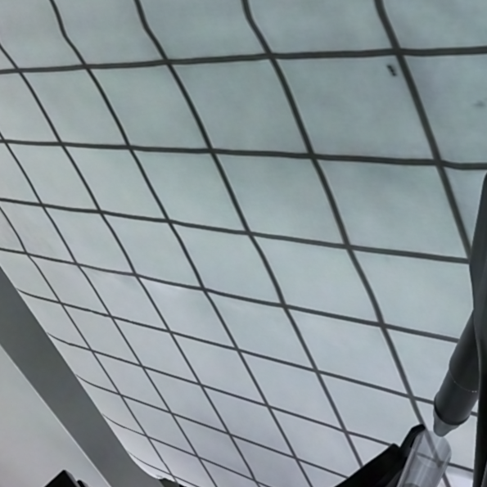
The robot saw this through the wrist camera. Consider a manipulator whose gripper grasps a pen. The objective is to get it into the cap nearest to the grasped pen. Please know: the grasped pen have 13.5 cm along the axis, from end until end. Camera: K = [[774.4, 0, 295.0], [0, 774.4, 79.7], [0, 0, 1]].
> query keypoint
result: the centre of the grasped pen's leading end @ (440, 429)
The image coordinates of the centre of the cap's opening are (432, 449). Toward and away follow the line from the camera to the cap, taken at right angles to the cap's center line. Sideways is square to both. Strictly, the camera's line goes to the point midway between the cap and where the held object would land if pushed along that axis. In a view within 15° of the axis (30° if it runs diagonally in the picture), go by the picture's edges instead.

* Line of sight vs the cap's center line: 26°
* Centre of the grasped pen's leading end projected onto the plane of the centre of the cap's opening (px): (431, 450)
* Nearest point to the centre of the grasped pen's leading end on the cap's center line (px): (441, 429)
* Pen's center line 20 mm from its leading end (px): (455, 399)
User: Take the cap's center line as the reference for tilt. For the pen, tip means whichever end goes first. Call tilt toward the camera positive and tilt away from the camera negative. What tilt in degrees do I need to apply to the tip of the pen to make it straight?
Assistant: +6°
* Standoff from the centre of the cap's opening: 11.6 mm
